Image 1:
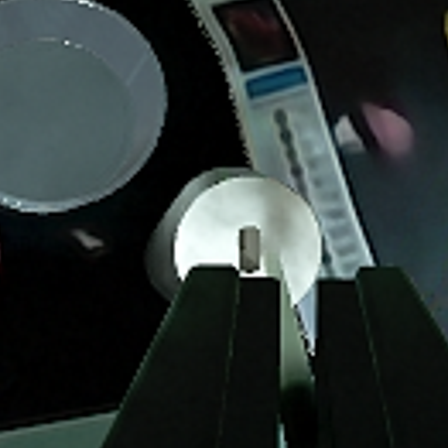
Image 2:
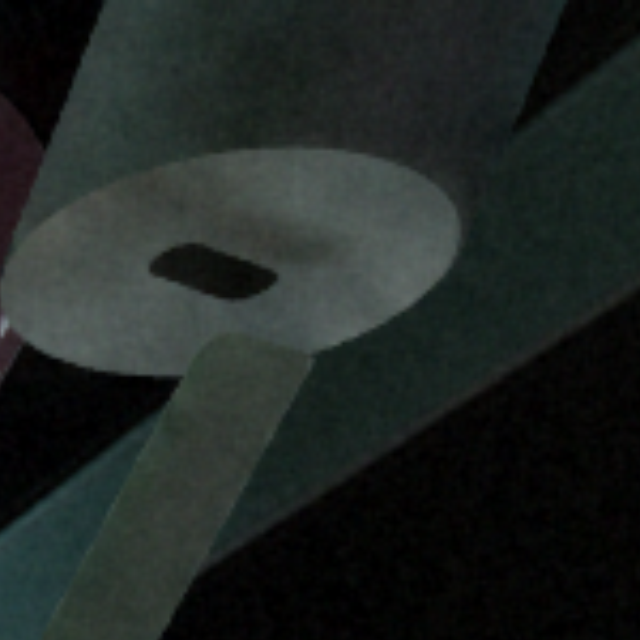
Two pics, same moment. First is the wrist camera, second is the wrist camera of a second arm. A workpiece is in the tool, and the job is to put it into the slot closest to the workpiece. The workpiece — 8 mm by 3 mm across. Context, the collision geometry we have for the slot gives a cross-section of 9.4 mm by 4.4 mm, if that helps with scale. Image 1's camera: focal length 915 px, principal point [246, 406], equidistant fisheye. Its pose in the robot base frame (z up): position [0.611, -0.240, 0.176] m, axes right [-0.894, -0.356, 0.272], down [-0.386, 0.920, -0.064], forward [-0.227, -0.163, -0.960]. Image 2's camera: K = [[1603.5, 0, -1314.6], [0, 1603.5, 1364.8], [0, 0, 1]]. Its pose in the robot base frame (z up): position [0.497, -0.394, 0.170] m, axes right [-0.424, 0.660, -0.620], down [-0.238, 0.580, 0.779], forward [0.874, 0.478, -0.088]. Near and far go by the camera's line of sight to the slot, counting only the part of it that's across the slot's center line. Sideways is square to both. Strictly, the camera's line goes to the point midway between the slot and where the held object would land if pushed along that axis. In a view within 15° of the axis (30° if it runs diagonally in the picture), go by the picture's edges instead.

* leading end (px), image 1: [273, 272]
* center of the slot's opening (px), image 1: [249, 250]
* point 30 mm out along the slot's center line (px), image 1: [269, 275]
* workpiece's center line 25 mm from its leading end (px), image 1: [277, 288]
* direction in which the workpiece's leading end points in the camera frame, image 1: [0.01, -0.25, 0.97]
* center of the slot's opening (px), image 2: [212, 272]
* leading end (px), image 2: [257, 351]
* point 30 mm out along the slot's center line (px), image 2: [69, 628]
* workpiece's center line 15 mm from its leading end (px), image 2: [154, 537]
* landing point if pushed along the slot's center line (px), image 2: [294, 259]
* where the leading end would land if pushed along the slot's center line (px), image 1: [268, 266]
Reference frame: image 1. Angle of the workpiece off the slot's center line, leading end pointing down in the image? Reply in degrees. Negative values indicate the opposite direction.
3
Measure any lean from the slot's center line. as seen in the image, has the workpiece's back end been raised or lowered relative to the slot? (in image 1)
it's been raised.
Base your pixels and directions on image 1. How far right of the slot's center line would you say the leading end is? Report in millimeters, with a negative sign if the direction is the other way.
3.9
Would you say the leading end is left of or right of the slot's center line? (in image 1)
right
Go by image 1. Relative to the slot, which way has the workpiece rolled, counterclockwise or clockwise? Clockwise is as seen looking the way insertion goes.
counterclockwise
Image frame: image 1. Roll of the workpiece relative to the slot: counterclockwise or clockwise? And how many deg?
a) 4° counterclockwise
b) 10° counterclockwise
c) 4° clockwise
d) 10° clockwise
b
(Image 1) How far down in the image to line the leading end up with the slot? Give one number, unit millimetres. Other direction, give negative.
-3.3
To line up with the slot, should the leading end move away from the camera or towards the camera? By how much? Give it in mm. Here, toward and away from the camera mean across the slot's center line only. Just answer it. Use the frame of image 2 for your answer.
1.2 mm away
